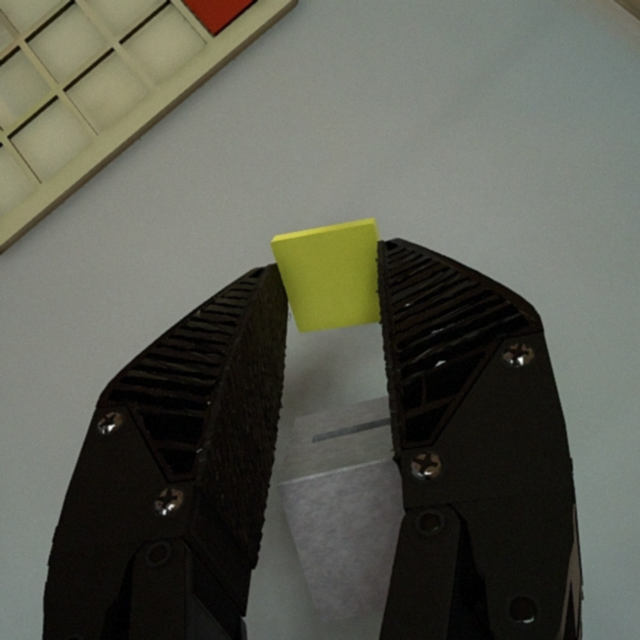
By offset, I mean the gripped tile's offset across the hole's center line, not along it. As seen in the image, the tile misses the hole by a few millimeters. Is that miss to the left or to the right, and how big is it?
To the right, 3 mm
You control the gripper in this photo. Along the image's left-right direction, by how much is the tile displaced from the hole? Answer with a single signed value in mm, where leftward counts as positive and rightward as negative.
-3 mm
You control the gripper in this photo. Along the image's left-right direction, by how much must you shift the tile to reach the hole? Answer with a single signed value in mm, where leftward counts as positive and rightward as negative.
+3 mm
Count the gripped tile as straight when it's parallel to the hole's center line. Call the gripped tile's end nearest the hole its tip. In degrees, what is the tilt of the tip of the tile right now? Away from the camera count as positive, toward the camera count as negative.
+15°
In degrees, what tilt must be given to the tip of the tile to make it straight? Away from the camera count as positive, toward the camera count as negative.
-15°
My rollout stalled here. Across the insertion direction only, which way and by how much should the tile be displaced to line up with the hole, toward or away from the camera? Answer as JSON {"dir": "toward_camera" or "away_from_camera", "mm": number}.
{"dir": "toward_camera", "mm": 3}
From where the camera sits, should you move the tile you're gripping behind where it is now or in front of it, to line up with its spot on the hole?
In front
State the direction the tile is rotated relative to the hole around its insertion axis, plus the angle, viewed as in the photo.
clockwise, 12°
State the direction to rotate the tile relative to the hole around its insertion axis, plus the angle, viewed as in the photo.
counterclockwise, 12°
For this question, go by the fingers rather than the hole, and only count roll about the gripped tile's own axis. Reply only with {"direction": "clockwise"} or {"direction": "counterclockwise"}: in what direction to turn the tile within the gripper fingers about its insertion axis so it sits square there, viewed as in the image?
{"direction": "counterclockwise"}
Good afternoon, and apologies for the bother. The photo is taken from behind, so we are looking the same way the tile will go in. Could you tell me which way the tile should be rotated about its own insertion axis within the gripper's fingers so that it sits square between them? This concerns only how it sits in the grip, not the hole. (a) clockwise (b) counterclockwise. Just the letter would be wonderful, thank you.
b
